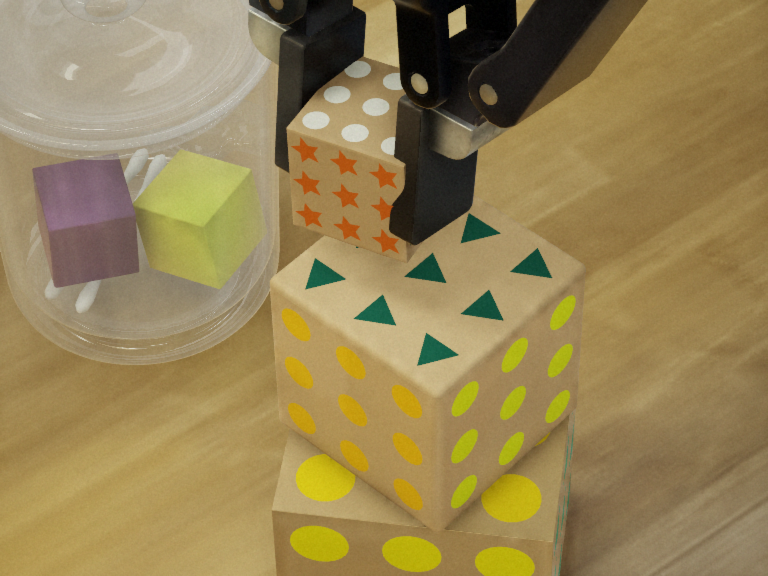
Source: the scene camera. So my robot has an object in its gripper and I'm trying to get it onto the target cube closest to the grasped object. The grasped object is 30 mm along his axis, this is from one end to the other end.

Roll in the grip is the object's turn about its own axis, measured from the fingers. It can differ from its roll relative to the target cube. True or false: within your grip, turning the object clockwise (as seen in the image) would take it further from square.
False
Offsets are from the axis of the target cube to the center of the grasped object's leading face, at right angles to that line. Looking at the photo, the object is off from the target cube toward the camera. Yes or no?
No
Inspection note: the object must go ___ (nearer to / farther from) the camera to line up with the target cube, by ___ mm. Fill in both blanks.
Nearer to, 1 mm
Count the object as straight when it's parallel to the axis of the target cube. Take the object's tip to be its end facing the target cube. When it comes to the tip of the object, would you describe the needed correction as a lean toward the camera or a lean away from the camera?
Away
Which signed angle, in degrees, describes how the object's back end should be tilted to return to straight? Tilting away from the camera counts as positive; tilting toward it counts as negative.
-4°
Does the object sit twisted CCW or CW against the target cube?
It sits twisted 15° CCW.
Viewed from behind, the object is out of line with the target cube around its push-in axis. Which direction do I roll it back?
Clockwise
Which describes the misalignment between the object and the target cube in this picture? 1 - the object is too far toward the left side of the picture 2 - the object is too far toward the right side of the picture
1
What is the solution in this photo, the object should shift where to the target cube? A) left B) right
B
